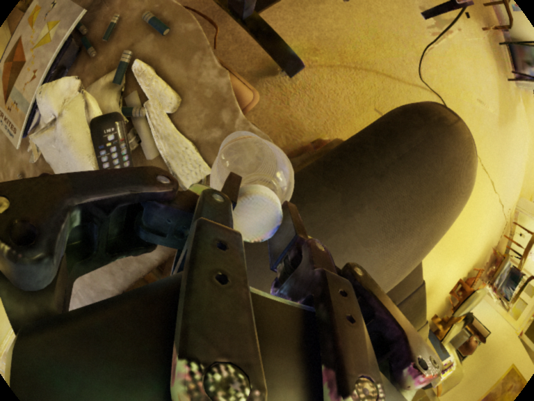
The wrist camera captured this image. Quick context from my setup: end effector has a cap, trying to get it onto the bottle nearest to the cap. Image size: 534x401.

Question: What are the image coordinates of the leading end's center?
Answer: [253, 210]

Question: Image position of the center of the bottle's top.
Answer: [260, 203]

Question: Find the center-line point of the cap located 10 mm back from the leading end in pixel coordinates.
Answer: [253, 218]

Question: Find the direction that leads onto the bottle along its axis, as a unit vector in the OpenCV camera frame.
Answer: [-0.17, -0.36, 0.92]

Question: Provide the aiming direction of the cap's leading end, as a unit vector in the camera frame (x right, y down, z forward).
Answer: [-0.05, -0.38, 0.92]

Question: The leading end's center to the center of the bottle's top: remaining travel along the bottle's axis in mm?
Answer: 9.7 mm

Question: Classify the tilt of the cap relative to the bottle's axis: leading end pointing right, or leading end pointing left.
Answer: right

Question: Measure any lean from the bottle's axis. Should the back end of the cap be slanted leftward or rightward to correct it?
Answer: It should be slanted rightward.

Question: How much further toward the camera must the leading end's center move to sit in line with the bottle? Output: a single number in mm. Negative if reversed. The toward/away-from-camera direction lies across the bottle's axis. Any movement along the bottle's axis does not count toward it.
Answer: -1.7

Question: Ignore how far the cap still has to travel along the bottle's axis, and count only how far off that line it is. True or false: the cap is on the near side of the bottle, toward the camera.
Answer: True
